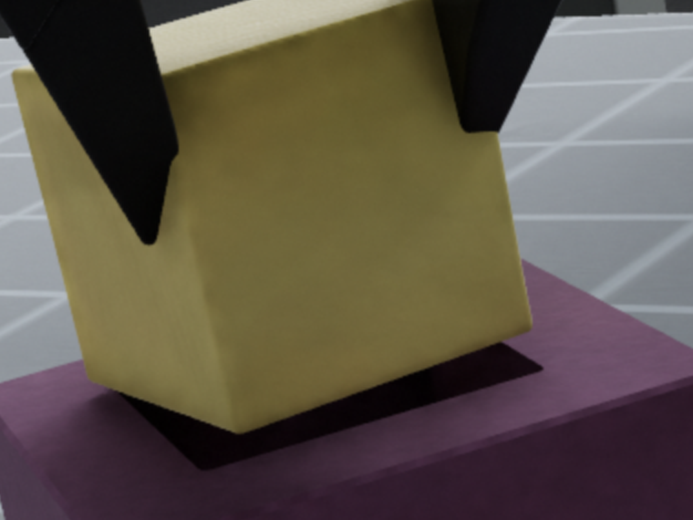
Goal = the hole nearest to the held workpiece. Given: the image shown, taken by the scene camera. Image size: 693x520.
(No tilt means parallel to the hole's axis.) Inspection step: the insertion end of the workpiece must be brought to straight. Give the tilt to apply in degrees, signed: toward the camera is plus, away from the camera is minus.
-3°

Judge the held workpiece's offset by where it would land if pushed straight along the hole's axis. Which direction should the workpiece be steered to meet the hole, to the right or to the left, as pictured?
It should be steered to the right.
